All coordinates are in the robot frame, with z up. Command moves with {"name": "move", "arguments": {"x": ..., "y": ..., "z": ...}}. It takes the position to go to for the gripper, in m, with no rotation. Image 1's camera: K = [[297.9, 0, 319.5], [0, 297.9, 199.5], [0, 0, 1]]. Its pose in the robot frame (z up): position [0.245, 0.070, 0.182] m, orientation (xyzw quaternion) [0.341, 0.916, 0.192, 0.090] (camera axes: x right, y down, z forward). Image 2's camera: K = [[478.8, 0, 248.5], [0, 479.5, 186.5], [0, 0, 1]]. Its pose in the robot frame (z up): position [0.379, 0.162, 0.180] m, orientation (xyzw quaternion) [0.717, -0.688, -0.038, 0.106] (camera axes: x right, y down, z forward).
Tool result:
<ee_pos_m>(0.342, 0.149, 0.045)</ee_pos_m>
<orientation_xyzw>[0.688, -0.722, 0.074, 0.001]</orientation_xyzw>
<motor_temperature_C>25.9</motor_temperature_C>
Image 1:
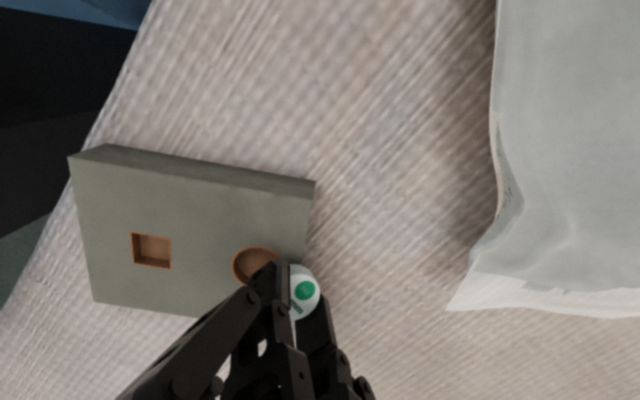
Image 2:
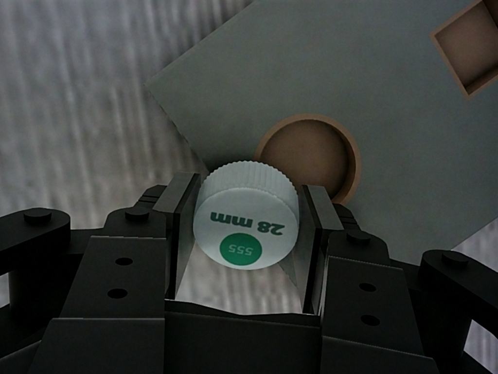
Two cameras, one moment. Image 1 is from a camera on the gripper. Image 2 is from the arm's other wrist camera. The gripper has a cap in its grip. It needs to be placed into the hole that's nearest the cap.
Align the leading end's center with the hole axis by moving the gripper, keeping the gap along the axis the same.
{"name": "move", "arguments": {"x": 0.352, "y": 0.130, "z": 0.045}}
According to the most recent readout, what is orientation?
[0.688, -0.722, 0.074, 0.001]
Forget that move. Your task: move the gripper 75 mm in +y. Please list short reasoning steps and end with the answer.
Now at (0.342, 0.149, 0.045)
Move by (0.000, 0.075, 0.000)
x: 0.342 + 0.000 = 0.342
y: 0.149 + 0.075 = 0.224
z: 0.045 + 0.000 = 0.045
Answer: {"name": "move", "arguments": {"x": 0.342, "y": 0.224, "z": 0.045}}
